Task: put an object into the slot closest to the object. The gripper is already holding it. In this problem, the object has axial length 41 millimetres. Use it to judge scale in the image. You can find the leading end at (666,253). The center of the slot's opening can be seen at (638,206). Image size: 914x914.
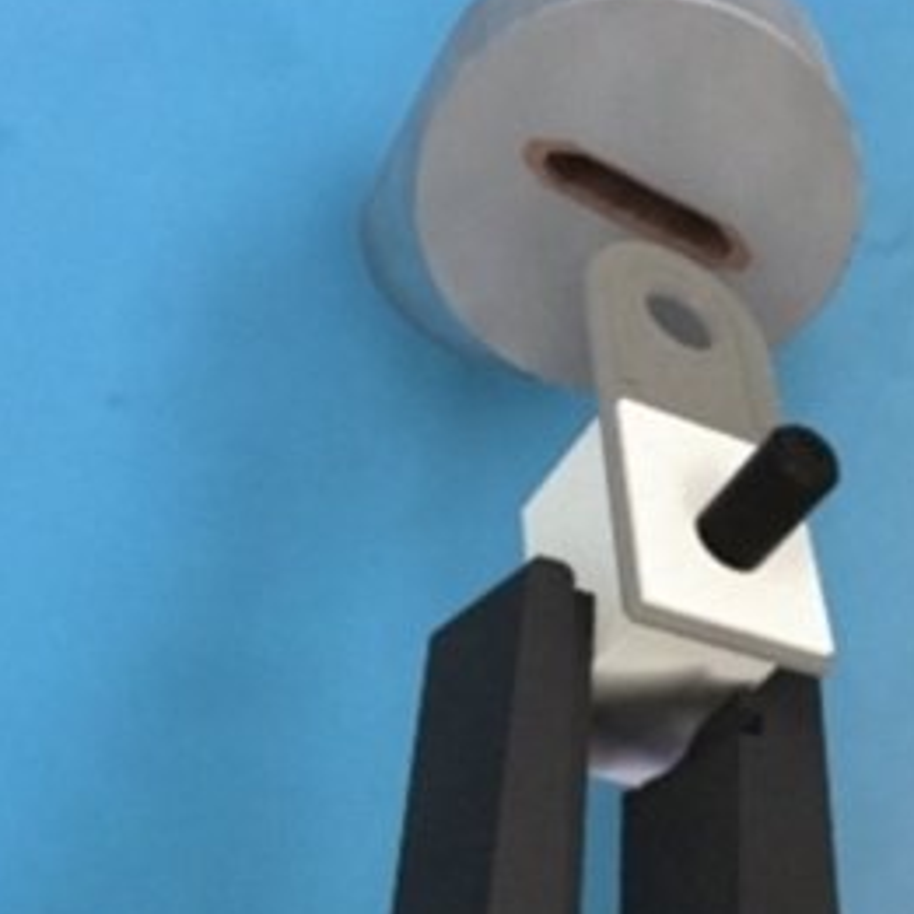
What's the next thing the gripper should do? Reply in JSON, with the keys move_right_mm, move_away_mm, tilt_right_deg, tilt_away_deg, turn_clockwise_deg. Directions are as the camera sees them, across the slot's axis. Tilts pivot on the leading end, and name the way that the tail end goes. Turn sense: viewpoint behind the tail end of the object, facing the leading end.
{"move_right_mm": -2.0, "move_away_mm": 0.1, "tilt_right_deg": -2, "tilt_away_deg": -14, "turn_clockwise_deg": 0}
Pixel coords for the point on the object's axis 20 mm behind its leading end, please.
(695,427)
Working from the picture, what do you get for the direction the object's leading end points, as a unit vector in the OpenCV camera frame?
[-0.13, -0.64, 0.76]
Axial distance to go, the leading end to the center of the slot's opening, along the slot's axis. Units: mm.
10 mm
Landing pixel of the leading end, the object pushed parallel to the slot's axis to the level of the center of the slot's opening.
(661,202)
